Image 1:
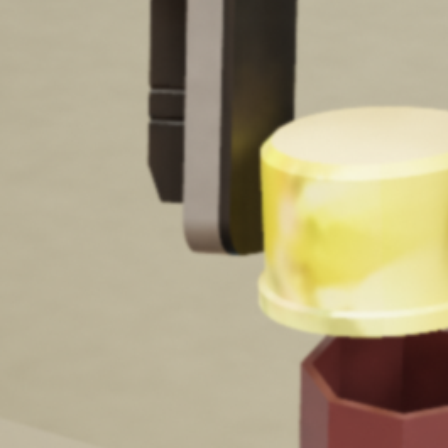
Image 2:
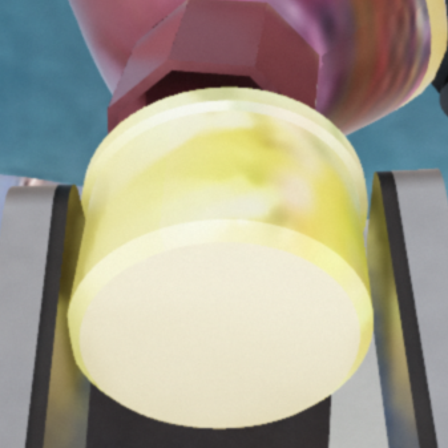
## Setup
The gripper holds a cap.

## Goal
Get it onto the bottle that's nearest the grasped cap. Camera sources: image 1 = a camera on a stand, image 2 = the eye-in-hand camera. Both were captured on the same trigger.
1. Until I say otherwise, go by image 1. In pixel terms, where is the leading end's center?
(383, 297)
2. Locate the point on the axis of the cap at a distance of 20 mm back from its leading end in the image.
(376, 153)
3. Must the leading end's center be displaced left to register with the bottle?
No
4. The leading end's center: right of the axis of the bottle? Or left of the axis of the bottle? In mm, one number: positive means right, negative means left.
-3
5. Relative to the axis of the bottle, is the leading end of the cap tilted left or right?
Right
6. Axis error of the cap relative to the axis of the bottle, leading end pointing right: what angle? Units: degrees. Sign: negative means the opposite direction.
4
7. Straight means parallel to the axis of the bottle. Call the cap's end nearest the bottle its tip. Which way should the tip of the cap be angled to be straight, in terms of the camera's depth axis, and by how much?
Away from the camera, 9°
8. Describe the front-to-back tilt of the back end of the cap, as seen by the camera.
Leaning away from the camera
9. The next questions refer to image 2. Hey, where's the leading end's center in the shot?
(225, 197)
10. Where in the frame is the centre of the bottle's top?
(209, 154)
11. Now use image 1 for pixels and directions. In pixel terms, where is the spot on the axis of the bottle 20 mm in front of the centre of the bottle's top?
(409, 234)
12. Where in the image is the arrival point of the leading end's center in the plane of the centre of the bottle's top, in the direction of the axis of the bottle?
(380, 361)
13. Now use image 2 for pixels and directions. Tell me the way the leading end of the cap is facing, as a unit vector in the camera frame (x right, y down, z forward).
[-0.02, -0.56, 0.83]
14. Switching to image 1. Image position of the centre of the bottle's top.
(403, 365)
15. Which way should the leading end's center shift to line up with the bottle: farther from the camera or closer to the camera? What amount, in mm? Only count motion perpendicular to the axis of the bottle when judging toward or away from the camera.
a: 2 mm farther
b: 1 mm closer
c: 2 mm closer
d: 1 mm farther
b
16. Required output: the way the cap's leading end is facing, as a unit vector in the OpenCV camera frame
[0.03, 0.92, 0.38]
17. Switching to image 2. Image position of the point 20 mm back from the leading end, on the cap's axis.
(225, 323)
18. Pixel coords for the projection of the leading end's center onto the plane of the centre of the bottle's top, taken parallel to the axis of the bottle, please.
(234, 154)
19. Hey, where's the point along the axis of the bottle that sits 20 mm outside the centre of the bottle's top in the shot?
(185, 248)
